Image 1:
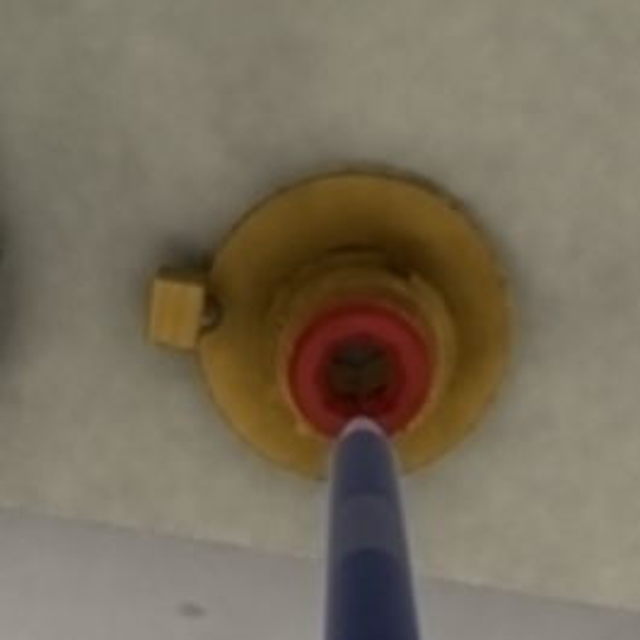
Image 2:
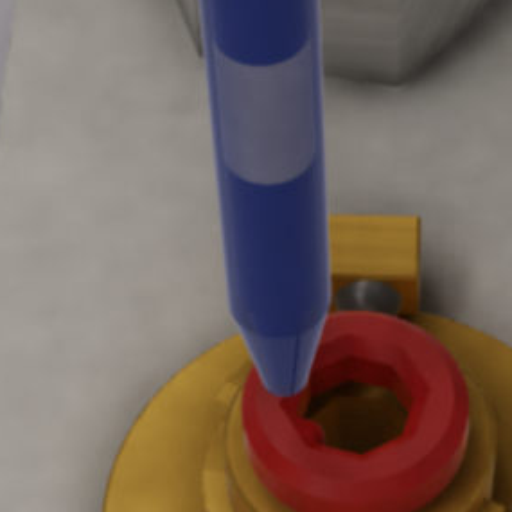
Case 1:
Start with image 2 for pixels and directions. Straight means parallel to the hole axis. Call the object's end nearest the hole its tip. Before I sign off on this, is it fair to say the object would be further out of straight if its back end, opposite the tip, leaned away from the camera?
Yes

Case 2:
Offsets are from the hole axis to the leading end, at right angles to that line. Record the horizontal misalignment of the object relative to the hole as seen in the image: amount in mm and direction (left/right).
5 mm left

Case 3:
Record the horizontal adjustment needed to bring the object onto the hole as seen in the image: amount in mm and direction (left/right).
5 mm right

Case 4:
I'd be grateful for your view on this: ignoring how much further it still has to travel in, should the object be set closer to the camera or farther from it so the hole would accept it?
farther

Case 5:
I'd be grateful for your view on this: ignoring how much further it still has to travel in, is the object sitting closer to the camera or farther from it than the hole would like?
closer
